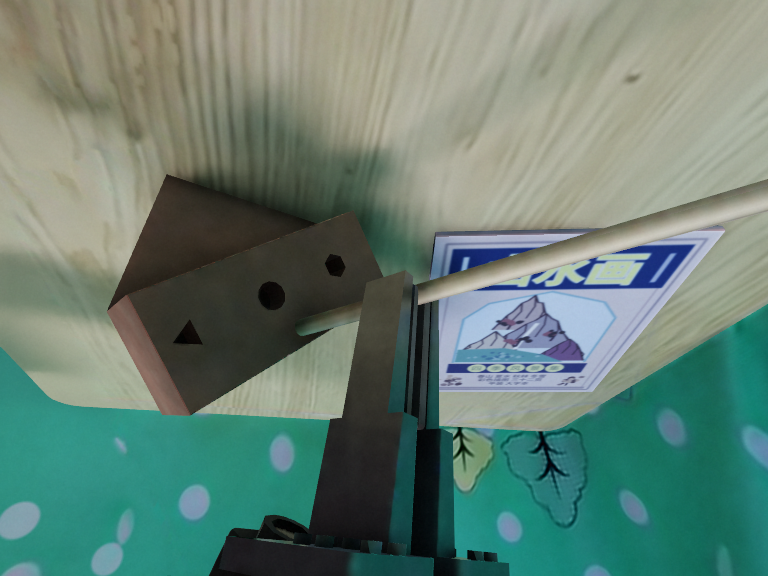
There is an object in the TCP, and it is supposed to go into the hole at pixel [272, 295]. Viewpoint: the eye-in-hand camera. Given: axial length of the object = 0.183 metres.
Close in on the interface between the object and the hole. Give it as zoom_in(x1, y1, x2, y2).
zoom_in(230, 250, 390, 410)
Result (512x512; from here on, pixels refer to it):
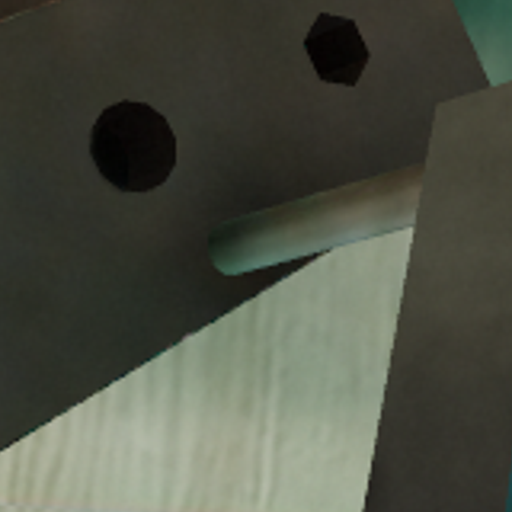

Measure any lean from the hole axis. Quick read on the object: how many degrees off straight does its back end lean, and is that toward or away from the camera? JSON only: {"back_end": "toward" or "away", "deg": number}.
{"back_end": "away", "deg": 13}

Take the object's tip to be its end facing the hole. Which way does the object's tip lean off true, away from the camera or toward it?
Toward

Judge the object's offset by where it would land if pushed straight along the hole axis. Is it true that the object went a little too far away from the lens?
Yes
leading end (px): (223, 249)
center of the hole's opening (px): (134, 146)
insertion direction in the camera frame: [-0.65, 0.20, 0.73]
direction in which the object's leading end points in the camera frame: [-0.79, 0.25, 0.56]
